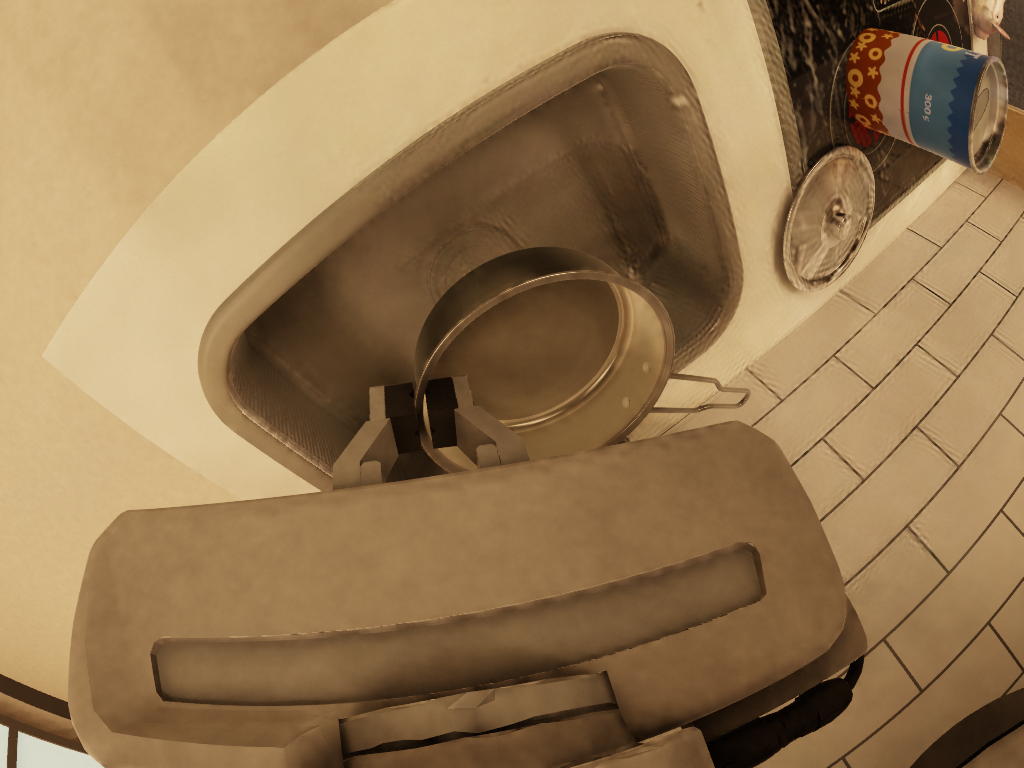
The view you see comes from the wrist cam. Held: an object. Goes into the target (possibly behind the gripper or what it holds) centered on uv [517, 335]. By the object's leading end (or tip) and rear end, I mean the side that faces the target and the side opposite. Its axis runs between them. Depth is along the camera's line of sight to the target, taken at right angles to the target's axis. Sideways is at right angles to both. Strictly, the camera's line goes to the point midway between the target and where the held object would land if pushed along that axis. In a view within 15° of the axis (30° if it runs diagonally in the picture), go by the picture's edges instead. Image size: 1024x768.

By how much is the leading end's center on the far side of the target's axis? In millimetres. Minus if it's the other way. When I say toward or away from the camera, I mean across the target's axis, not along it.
-10.1
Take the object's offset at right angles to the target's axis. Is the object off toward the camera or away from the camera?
toward the camera
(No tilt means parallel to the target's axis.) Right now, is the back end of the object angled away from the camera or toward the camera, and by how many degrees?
Away from the camera, 2 degrees
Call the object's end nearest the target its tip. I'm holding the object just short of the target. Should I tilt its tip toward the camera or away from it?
Away from the camera.
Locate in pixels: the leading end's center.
(526, 345)
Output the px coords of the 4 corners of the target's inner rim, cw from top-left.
(190, 378), (658, 36), (741, 314), (424, 538)
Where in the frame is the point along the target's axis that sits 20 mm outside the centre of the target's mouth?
(535, 360)
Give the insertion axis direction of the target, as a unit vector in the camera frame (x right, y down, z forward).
[-0.35, -0.58, 0.74]
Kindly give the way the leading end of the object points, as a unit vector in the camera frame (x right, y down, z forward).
[-0.30, -0.65, 0.70]
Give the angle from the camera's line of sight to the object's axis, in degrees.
42°
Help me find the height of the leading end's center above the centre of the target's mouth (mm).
21.7 mm
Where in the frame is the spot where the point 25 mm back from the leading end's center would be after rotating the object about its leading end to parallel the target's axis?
(553, 383)
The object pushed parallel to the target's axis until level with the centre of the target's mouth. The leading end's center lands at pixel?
(507, 319)
